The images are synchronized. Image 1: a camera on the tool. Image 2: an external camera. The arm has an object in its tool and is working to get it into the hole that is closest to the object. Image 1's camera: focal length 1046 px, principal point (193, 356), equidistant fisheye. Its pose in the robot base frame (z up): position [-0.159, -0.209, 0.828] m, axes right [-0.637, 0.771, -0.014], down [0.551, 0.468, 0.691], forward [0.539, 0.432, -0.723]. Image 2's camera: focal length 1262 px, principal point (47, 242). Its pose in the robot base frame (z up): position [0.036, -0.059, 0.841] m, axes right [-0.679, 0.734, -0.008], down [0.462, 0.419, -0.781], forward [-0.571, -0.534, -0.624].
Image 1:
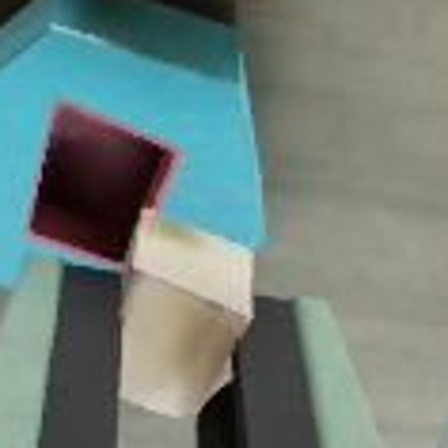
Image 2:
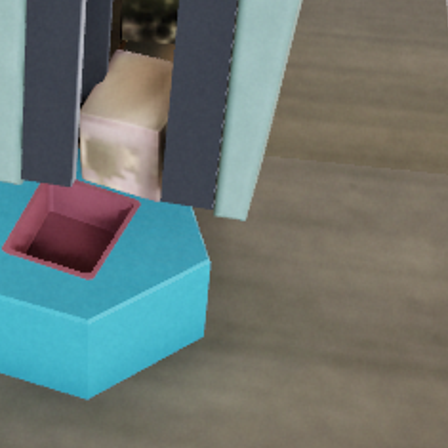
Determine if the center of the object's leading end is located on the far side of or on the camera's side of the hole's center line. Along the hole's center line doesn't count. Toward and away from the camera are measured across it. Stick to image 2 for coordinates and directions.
camera's side

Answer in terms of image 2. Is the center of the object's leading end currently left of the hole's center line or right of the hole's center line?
right

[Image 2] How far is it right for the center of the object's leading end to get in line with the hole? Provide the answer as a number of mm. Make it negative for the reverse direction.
-11
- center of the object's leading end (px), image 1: (171, 283)
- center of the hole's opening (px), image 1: (94, 188)
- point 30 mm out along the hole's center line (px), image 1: (71, 340)
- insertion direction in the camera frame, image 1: [0.01, -0.69, 0.72]
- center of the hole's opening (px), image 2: (68, 222)
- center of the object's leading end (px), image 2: (137, 154)
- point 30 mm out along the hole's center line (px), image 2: (69, 66)
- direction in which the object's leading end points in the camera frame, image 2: [0.01, 0.76, 0.65]
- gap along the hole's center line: 16 mm
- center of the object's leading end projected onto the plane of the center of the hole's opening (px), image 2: (133, 235)
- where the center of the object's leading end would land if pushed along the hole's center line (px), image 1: (175, 207)

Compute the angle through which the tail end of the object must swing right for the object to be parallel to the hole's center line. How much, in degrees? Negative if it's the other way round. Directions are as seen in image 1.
-0.2

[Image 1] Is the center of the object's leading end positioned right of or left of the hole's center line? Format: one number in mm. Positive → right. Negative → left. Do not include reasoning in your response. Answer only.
11

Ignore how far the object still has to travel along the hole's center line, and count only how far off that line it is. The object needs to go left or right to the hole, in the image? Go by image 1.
Left
